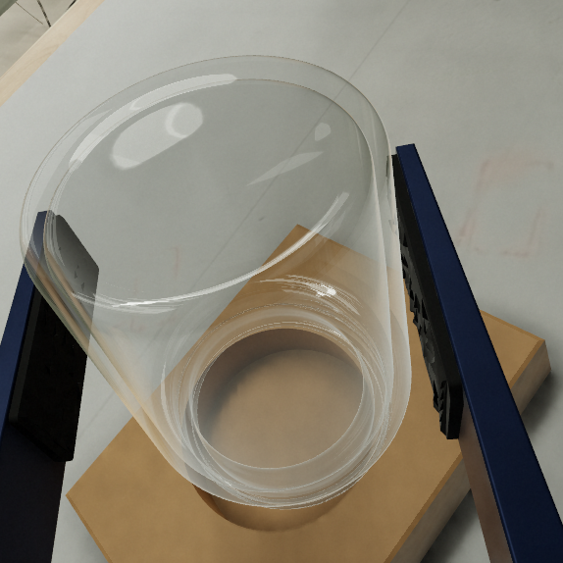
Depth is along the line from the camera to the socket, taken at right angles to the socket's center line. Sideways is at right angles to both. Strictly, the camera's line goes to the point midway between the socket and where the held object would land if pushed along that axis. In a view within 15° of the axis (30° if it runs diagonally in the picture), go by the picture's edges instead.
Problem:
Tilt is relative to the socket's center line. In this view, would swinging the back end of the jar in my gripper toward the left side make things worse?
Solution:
No
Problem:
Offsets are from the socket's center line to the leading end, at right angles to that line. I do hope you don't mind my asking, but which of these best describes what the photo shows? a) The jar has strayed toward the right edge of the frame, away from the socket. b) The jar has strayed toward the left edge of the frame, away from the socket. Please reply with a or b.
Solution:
a
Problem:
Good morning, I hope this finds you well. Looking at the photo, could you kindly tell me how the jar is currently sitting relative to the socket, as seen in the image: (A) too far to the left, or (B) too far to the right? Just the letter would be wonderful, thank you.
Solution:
B
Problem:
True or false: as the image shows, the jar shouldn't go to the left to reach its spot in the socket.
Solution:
False
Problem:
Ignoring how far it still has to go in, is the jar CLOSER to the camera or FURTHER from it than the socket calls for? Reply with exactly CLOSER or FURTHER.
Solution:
CLOSER
